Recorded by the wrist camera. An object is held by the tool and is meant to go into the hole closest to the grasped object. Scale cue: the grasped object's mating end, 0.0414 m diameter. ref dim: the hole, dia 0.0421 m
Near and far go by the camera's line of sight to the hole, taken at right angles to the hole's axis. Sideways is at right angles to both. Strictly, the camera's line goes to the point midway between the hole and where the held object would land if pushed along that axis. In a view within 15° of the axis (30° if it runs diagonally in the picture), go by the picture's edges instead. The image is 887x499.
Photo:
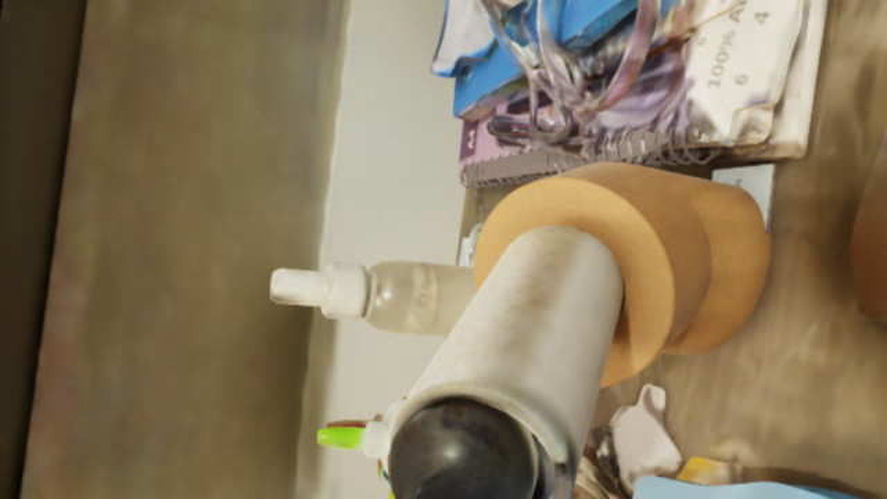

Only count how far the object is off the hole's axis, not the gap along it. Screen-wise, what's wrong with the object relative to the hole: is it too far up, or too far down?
It's too far up on the screen.
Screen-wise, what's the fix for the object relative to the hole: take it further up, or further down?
Take it further down on the screen.
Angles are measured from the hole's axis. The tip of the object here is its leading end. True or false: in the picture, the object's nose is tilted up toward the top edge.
True
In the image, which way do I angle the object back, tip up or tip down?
Tip down
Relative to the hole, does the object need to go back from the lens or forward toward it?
Back from the lens, 3 mm.
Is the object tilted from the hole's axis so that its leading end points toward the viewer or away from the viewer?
away
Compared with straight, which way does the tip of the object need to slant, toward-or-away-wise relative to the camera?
Toward the camera
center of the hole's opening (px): (565,286)
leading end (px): (559,283)
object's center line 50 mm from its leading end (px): (528,358)
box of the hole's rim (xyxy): [510, 225, 624, 345]
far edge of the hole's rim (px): (520,312)
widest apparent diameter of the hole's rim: 125 px
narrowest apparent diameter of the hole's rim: 108 px
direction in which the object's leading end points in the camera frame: [0.30, -0.36, 0.88]
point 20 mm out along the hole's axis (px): (537,302)
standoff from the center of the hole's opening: 8 mm
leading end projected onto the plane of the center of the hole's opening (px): (569,277)
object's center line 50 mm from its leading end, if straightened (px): (478,330)
